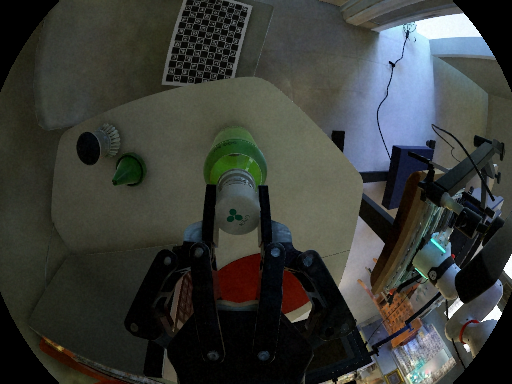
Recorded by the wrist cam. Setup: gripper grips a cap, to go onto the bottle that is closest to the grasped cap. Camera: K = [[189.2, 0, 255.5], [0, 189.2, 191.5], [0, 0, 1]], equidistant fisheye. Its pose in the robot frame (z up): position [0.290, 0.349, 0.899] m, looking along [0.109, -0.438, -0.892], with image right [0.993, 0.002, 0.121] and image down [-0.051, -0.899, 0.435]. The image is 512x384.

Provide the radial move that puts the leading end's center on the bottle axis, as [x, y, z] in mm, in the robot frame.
[-0.4, -2.2, 0.0]
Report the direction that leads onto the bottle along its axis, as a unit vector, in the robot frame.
[0.00, 0.00, -1.00]
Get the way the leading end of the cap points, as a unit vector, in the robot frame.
[0.06, -0.01, -1.00]
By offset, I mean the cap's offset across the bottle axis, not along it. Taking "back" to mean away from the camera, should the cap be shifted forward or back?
back
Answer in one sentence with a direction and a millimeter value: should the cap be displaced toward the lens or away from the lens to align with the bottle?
It should be displaced 2.2 mm away from the lens.
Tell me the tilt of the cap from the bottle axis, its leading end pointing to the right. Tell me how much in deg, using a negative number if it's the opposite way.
3
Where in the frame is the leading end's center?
[238, 203]
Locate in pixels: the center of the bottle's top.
[237, 197]
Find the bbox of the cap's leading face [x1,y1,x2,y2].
[216, 182, 259, 221]
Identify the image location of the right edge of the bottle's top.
[253, 196]
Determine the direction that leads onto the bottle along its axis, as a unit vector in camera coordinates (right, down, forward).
[-0.12, -0.44, 0.89]
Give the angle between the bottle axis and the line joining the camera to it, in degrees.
28°
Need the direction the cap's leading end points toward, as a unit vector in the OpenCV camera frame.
[-0.06, -0.43, 0.90]
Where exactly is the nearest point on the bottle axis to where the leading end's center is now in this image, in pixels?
[237, 206]
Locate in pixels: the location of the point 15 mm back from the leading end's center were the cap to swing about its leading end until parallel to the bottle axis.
[238, 215]
